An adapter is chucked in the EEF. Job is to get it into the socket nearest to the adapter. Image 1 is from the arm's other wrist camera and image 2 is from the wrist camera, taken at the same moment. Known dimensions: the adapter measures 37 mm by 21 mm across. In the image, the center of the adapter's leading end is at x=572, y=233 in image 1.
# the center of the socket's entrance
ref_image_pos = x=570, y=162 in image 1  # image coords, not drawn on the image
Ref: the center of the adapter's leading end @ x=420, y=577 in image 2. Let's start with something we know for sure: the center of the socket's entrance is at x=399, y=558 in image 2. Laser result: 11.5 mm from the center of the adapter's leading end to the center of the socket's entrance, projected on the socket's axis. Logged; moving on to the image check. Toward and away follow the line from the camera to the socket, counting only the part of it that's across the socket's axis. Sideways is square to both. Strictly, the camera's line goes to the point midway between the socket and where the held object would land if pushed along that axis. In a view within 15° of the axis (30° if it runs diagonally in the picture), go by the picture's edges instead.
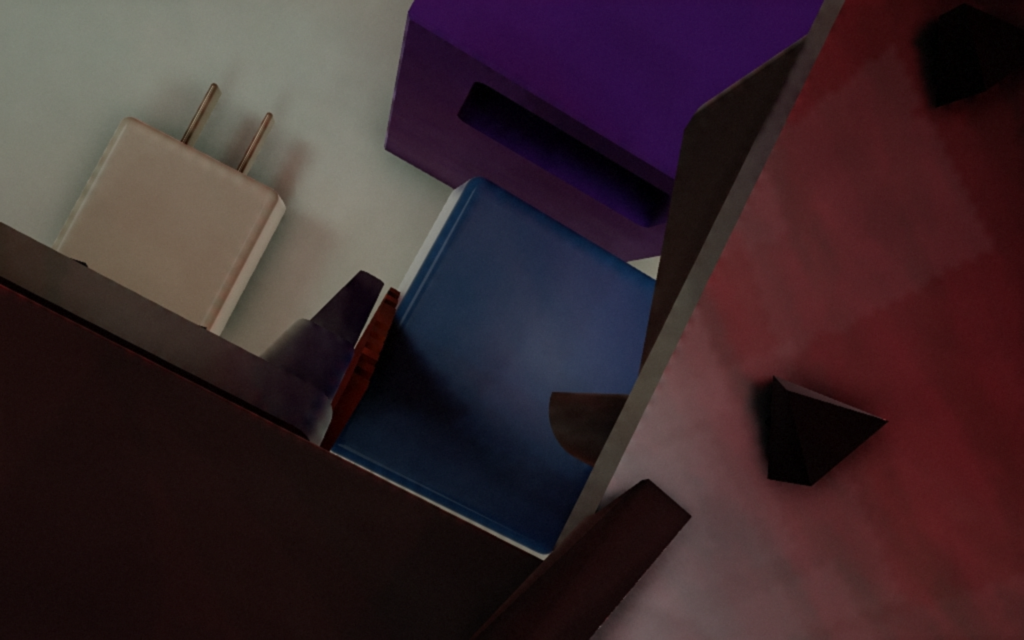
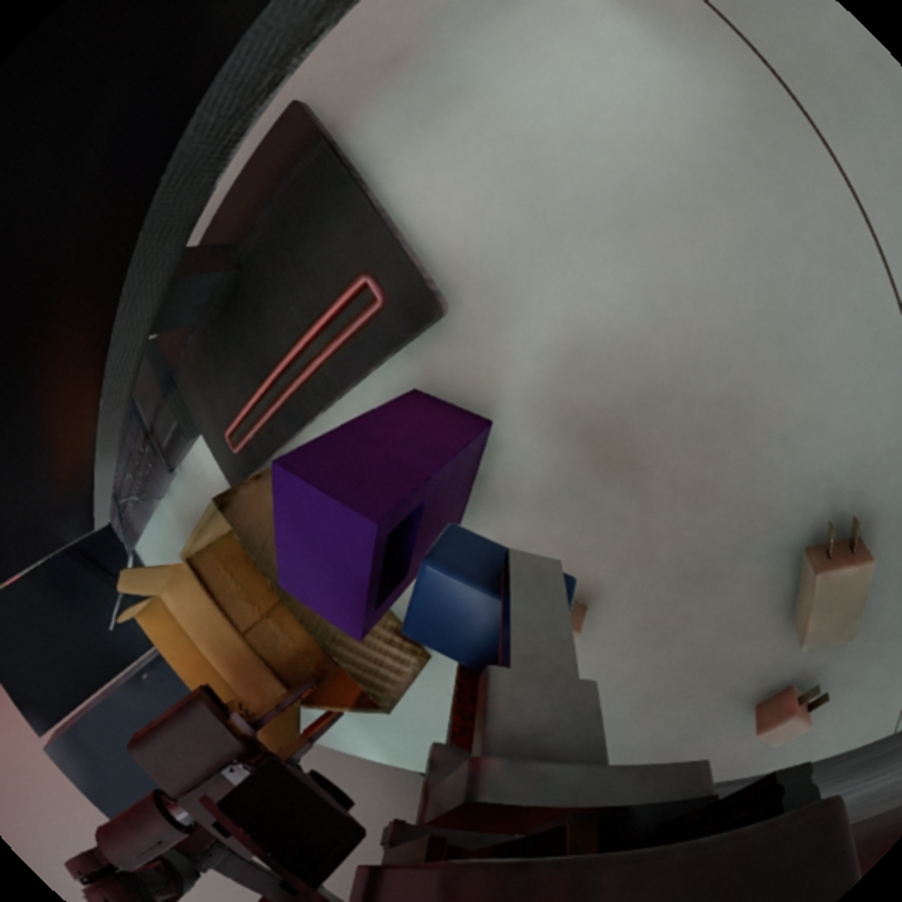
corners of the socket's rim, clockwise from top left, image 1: x=475, y=78, x=699, y=213, x=644, y=228, x=455, y=117
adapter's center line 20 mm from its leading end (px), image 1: x=509, y=348
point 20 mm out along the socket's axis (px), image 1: x=512, y=270
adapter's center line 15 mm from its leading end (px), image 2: x=463, y=599
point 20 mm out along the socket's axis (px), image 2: x=450, y=586
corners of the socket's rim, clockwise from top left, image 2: x=387, y=534, x=426, y=498, x=407, y=575, x=374, y=612
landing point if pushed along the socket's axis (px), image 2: x=389, y=560
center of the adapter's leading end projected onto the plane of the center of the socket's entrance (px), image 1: x=606, y=168
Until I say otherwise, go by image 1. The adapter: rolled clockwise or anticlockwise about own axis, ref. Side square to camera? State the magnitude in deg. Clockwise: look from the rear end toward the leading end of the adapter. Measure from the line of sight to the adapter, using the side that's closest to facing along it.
13 degrees clockwise
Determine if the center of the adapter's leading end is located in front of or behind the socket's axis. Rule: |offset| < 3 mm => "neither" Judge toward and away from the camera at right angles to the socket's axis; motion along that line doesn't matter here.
in front
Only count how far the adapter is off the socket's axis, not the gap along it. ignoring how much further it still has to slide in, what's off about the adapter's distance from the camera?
it's too close
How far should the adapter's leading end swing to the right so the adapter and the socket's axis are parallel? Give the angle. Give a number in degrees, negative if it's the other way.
-1
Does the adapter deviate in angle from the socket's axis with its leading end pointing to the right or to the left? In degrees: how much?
1 degree right
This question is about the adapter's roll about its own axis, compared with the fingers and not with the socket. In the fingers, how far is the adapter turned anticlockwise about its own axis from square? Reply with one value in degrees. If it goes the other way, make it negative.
-2
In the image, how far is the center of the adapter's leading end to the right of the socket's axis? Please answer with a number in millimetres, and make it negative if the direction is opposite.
5.6
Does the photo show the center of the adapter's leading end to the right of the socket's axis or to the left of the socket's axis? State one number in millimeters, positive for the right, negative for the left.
5.6
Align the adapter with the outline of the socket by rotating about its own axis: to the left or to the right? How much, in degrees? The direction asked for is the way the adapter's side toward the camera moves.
2 degrees left
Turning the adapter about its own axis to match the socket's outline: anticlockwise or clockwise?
anticlockwise
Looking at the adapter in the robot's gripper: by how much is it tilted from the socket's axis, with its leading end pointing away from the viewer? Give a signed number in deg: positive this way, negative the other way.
-3
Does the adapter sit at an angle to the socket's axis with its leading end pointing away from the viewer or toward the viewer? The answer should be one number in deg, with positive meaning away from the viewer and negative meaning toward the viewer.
-3
